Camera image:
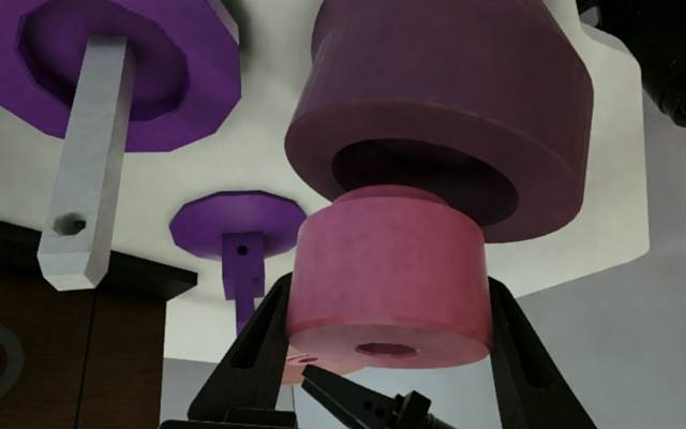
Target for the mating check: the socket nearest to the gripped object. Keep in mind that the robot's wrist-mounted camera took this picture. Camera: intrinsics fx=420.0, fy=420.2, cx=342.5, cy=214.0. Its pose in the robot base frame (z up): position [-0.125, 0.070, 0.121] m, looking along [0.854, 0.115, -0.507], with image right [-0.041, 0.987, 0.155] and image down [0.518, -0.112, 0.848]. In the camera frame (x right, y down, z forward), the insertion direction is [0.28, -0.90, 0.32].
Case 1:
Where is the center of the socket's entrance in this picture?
[419, 190]
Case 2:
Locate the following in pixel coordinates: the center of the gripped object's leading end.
[389, 218]
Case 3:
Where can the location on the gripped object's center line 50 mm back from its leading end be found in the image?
[386, 334]
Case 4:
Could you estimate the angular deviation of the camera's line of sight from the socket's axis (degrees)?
65.3°
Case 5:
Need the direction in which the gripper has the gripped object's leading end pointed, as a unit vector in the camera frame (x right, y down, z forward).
[0.07, -0.87, 0.49]
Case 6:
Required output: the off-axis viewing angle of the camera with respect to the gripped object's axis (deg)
60.8°
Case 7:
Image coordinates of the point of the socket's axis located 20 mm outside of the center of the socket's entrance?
[408, 234]
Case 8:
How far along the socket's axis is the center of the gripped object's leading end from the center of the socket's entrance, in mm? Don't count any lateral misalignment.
11 mm
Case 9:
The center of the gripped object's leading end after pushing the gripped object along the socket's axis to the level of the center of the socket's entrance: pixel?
[395, 195]
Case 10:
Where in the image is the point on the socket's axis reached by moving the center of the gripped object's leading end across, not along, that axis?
[413, 215]
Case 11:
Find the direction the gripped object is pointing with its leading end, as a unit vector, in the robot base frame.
[-0.03, 0.23, -0.97]
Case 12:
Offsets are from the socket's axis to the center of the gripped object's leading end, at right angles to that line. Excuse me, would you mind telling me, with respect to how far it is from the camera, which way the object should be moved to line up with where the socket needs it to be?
Nearer the camera
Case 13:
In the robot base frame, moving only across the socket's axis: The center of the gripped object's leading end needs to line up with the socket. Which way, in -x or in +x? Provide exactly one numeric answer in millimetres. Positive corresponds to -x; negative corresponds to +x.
+11
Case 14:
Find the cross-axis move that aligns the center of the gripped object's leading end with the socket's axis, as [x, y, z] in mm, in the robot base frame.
[-10.9, 7.4, 6.0]
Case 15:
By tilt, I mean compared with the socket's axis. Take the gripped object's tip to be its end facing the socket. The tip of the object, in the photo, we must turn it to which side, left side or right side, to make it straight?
right
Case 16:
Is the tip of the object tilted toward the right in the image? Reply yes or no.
no
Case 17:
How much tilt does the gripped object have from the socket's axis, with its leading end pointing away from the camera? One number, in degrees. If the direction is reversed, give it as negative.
+9.5
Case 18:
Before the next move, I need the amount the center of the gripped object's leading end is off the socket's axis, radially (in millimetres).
14 mm
